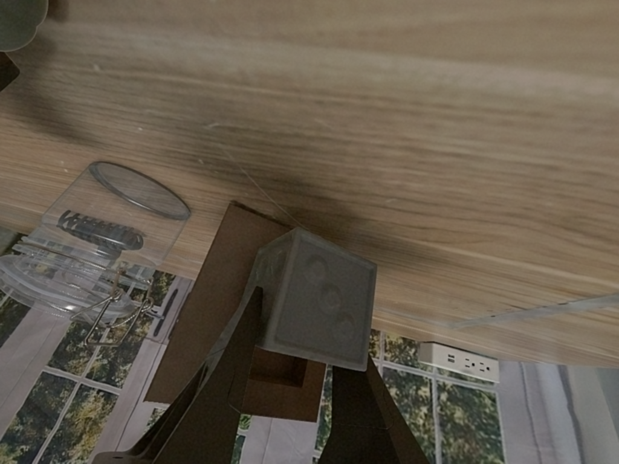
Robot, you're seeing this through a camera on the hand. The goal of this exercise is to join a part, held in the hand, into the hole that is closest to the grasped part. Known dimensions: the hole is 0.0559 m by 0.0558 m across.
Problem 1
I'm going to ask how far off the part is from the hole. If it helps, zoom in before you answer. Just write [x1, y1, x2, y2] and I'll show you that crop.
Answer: [140, 110, 450, 420]
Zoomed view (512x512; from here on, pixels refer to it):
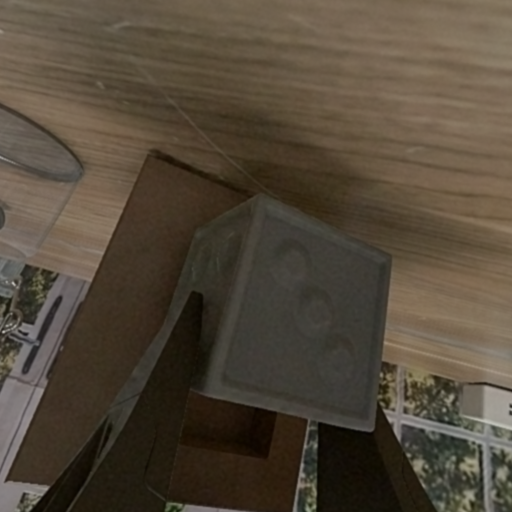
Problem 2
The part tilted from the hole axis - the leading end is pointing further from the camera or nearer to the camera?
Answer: nearer
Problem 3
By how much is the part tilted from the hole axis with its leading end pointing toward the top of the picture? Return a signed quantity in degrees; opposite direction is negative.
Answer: 1
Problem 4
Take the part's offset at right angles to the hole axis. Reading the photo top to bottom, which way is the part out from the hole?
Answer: Toward the top
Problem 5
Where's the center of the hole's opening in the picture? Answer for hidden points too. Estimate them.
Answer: (224, 372)
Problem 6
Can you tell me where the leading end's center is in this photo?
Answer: (236, 314)
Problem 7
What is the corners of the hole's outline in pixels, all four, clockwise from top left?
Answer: (182, 286), (295, 322), (267, 459), (132, 436)
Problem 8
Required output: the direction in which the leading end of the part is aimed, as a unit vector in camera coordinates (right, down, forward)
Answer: [-0.52, 0.25, 0.82]
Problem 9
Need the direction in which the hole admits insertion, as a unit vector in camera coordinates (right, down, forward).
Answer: [-0.45, 0.28, 0.85]
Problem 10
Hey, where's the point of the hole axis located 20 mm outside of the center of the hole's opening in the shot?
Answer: (241, 376)
